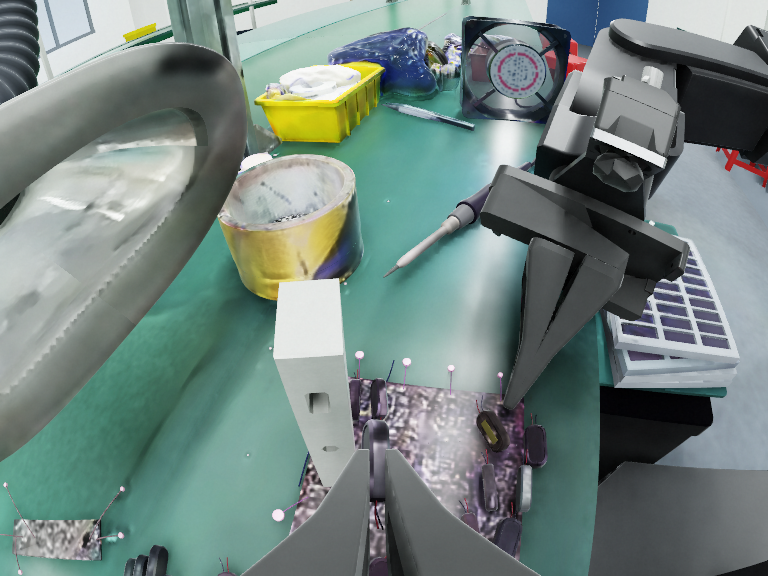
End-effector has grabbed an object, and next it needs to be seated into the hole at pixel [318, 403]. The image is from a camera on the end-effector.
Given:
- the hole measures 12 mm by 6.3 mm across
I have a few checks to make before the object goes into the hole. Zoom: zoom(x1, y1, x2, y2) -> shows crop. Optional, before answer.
zoom(240, 326, 490, 576)
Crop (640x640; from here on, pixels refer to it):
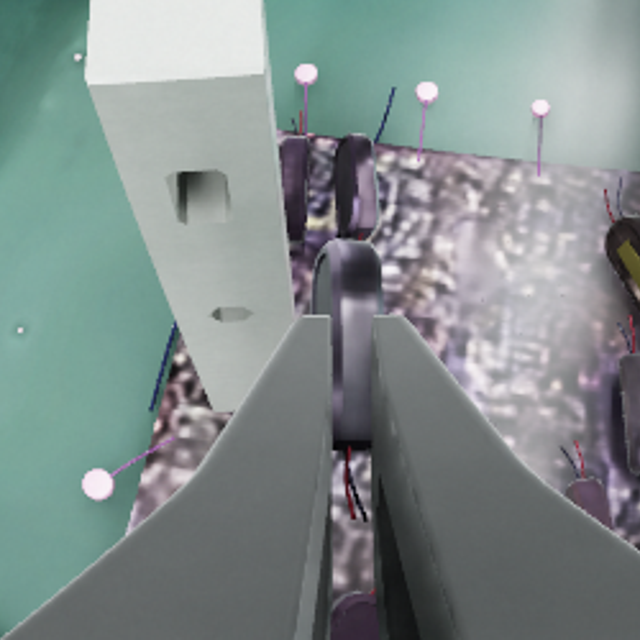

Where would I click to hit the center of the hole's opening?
[200, 198]

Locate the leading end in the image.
[344, 244]

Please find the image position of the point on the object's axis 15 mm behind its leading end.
[346, 385]

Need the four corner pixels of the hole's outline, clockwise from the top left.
[163, 172], [224, 169], [235, 221], [179, 225]

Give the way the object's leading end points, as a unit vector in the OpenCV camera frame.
[-0.02, -0.77, 0.63]

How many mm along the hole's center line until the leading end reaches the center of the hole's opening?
7 mm

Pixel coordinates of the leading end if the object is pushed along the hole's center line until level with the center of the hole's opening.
[338, 187]

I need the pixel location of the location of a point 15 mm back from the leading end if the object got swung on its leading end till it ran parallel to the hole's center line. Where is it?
[361, 381]

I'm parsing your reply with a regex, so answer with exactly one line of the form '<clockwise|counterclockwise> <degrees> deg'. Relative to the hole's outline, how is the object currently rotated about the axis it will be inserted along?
clockwise 14 deg

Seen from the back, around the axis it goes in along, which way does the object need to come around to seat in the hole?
Counterclockwise

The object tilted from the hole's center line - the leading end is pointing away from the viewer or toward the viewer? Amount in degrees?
5 degrees toward

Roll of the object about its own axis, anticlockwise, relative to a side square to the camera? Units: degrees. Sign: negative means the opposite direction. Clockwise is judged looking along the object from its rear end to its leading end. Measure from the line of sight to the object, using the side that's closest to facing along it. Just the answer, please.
-14

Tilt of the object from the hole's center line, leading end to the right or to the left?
Right

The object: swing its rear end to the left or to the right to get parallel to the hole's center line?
Right

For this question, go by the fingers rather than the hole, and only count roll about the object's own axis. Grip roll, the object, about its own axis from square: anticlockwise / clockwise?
Clockwise
